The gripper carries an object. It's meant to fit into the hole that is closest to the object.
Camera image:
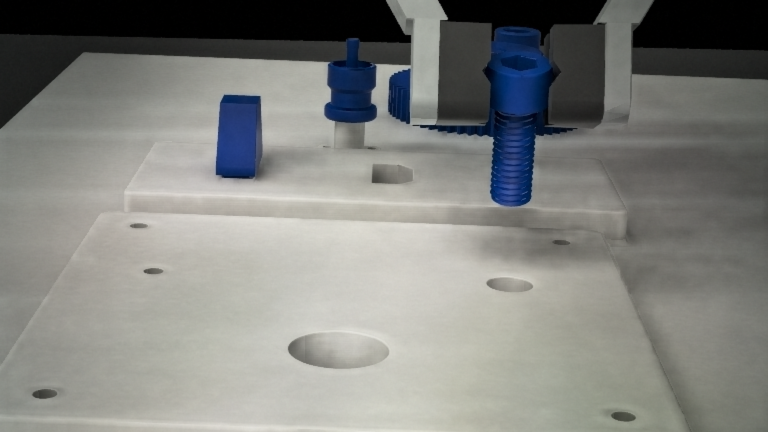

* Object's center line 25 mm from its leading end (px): (518, 78)
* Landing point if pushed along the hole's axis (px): (505, 275)
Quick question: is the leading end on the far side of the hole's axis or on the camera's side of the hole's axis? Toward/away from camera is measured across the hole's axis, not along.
Far side
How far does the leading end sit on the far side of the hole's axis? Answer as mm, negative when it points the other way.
4.7
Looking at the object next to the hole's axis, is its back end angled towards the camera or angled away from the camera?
Towards
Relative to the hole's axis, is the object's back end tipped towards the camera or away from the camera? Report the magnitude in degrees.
Towards, 11°
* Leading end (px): (510, 197)
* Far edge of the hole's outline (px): (510, 276)
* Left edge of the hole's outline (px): (486, 282)
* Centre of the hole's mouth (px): (509, 284)
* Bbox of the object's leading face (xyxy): [489, 187, 531, 206]
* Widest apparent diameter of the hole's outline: 46 px
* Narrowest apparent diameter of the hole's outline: 15 px
